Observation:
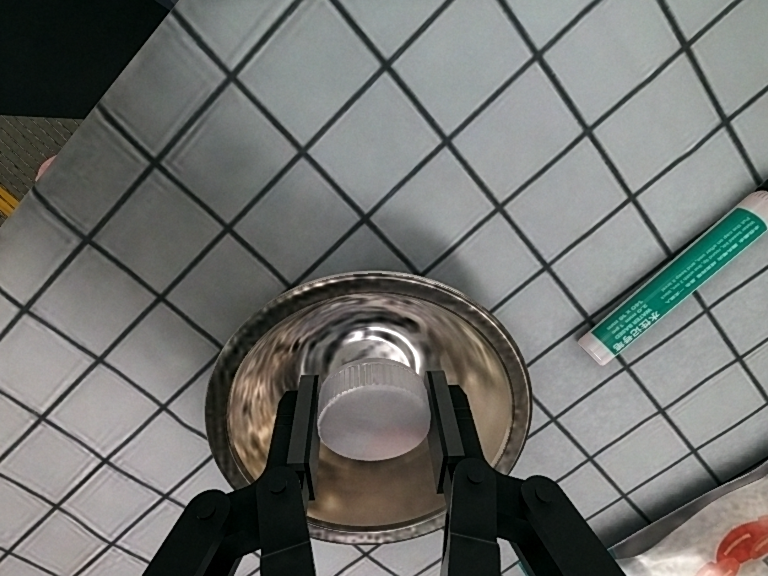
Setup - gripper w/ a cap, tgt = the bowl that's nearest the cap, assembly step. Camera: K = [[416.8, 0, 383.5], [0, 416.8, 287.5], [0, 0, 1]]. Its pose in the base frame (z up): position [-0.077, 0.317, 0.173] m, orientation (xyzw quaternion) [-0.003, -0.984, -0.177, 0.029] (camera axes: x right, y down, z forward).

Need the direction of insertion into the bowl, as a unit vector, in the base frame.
[0.00, 0.00, -1.00]
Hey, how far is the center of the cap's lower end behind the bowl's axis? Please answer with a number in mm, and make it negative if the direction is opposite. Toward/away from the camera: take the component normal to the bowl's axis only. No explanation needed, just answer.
-18.0
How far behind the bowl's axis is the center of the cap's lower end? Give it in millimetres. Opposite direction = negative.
-18.0
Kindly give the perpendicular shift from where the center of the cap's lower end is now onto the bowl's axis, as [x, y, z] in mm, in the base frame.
[-0.6, 18.0, 0.0]
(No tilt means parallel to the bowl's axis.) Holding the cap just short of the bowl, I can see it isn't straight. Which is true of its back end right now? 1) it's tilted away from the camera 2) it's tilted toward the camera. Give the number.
1
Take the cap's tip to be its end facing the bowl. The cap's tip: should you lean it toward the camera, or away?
away
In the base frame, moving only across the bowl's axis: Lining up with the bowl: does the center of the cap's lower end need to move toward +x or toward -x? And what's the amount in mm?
0.6 mm -x
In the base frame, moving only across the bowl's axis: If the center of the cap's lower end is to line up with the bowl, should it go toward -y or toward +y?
+y
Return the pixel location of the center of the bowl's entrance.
(374, 425)
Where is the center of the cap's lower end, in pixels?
(372, 396)
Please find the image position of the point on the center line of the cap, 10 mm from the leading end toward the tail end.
(373, 417)
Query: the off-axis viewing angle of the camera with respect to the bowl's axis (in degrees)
39
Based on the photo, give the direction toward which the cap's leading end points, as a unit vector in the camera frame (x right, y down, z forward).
[-0.06, -0.56, 0.83]
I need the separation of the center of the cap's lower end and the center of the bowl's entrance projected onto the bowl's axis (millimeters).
5.5
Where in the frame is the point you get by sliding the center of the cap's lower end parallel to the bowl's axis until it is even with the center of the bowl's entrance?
(372, 388)
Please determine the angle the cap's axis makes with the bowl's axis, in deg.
13
